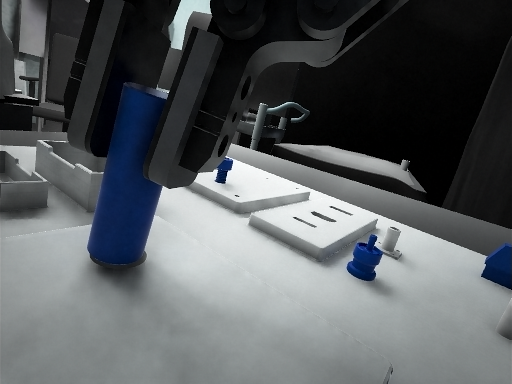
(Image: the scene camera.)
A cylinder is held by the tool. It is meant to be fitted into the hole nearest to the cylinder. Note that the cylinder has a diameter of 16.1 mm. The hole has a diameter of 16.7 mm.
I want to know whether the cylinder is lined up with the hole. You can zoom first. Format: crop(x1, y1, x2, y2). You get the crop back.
crop(0, 40, 310, 350)
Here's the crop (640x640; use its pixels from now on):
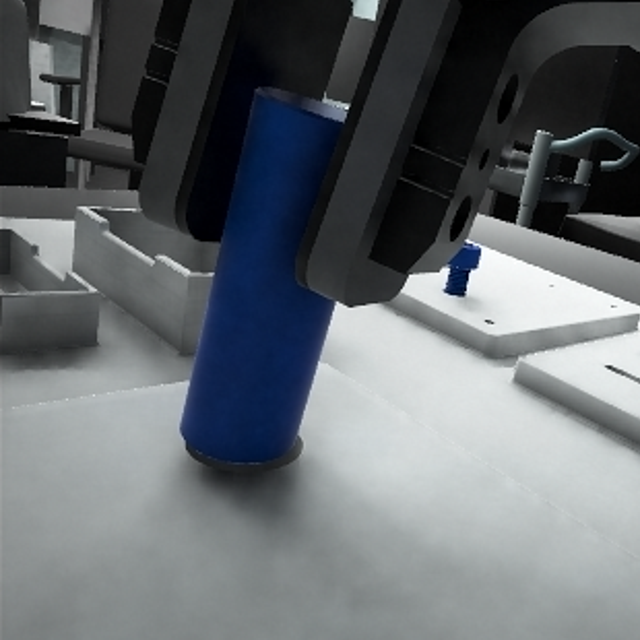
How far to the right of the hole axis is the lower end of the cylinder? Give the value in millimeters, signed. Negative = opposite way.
-1.1
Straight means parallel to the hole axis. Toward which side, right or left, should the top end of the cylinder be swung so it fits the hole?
left
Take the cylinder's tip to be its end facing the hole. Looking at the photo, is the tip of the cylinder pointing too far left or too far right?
It's pointing too far left.
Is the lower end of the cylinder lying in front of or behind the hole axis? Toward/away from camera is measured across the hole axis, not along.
in front
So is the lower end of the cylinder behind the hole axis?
no
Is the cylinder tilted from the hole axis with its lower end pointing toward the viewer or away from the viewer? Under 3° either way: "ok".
away
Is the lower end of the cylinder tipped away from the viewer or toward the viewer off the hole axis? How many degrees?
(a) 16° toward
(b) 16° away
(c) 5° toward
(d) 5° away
d
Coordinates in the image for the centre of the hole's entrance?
(246, 442)
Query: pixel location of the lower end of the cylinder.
(239, 433)
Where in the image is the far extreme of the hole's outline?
(249, 416)
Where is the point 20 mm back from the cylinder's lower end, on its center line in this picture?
(270, 313)
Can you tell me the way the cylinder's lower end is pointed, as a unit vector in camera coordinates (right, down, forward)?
[-0.35, 0.89, 0.29]
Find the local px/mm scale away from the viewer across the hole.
3.2
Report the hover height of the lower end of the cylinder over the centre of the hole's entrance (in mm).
3.4
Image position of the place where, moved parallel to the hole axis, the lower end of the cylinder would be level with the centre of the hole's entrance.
(236, 453)
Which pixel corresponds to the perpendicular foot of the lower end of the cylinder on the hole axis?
(249, 422)
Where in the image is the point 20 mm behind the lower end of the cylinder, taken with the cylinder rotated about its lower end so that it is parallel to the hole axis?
(257, 307)
